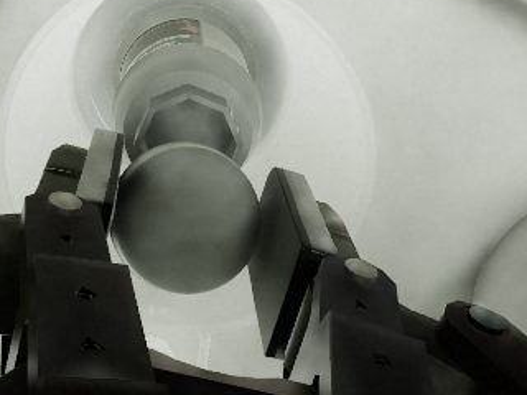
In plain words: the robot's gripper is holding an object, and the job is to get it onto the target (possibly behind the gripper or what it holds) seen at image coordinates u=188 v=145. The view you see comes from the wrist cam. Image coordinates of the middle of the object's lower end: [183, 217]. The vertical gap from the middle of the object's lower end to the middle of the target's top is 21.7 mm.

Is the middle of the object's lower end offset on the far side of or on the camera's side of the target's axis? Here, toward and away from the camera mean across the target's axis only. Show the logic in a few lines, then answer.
Leading end at [183, 217], target at [188, 145]
Gap along the axis ≈ 21.7 mm
Pushed straight on, it lands at [181, 179]
Its miss has a component of 33.3 px away from the camera
Scale that way ≈ 4.07 px/mm
Offset = 33.3 / 4.07 = 8.2 mm
Answer: far side
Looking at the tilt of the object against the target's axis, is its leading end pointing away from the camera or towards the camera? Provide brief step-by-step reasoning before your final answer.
Leading end at [183, 217]
10 mm back along its center line: [189, 220]
If it were straight, that would be at [184, 237]
The difference has a component of 15.8 px towards the camera
At about 4.73 px/mm, that's 15.8 / 4.73 = 3.3 mm
Its back end leans asin(3.3 / 10) = 19° that way, so its leading end points away from the camera
Answer: away
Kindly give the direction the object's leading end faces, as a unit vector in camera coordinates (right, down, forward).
[-0.06, 0.07, 1.00]
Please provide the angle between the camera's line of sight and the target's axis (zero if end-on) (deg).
19°
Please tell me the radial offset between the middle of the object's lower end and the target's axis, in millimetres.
8.4 mm
